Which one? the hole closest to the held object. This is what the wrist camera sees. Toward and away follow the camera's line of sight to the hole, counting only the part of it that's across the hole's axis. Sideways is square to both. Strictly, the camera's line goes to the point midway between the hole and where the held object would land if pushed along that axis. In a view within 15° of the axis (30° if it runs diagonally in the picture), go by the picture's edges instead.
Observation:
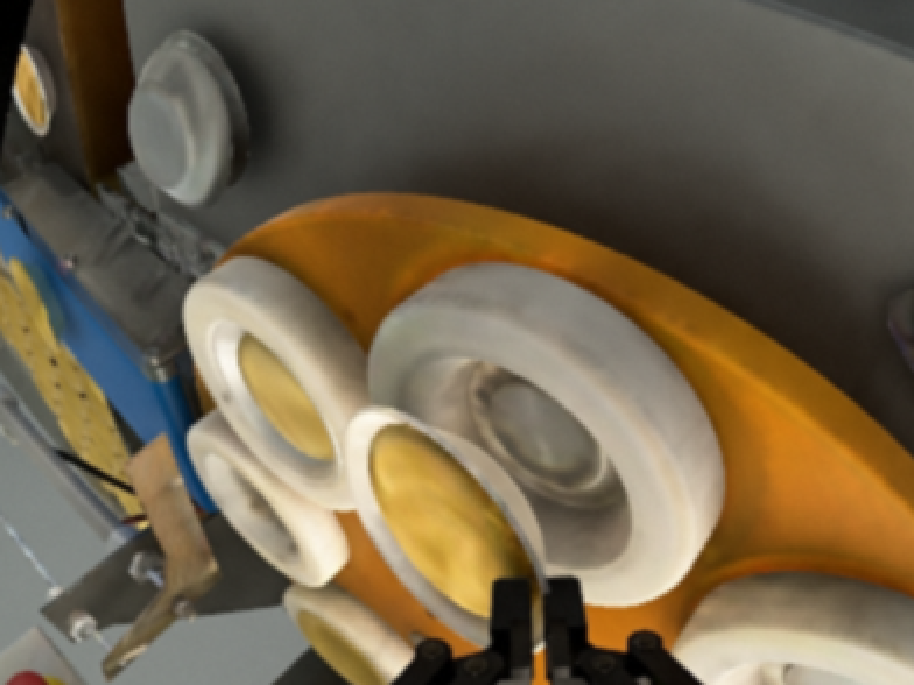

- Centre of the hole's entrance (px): [513, 472]
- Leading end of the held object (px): [476, 509]
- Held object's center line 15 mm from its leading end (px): [434, 541]
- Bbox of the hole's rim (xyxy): [411, 358, 630, 570]
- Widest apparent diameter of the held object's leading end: 189 px
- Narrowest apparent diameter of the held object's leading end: 90 px
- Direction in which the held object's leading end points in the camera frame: [0.66, -0.39, 0.64]
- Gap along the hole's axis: 12.0 mm
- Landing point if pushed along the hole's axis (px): [503, 481]
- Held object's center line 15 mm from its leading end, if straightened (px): [439, 547]

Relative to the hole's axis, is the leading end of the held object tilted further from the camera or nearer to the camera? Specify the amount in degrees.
Further, 1°

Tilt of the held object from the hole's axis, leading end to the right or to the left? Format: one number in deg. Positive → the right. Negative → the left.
8

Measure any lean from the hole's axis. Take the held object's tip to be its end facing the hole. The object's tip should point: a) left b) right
a

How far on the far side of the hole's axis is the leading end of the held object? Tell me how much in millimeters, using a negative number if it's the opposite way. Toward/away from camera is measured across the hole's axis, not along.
6.6

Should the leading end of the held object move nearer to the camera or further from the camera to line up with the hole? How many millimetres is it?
Nearer, 6.6 mm
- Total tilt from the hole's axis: 8°
